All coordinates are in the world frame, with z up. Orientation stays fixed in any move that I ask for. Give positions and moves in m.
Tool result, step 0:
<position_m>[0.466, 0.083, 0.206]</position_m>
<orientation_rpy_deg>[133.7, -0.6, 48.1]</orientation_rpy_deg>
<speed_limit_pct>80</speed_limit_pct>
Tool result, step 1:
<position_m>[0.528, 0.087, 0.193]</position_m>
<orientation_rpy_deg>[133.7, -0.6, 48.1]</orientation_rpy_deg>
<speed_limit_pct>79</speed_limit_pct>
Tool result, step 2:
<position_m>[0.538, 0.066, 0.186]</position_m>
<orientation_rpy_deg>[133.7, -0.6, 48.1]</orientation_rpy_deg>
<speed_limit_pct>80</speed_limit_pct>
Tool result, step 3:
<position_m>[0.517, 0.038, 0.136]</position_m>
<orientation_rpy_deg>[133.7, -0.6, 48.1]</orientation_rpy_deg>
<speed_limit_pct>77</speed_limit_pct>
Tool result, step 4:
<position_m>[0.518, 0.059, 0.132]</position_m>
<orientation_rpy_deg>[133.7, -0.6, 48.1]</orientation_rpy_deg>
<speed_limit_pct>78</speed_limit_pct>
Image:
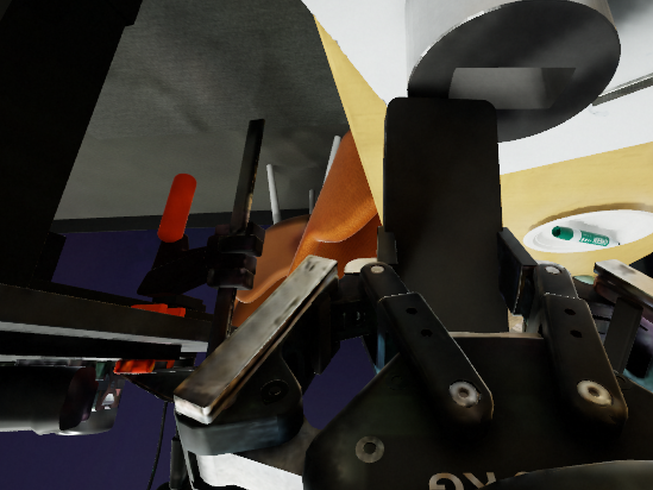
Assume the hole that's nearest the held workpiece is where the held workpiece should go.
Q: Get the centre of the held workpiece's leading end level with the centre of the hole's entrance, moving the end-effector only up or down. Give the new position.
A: [0.518, 0.059, 0.129]
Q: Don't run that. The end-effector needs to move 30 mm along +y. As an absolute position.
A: [0.518, 0.089, 0.132]
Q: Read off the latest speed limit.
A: 78%
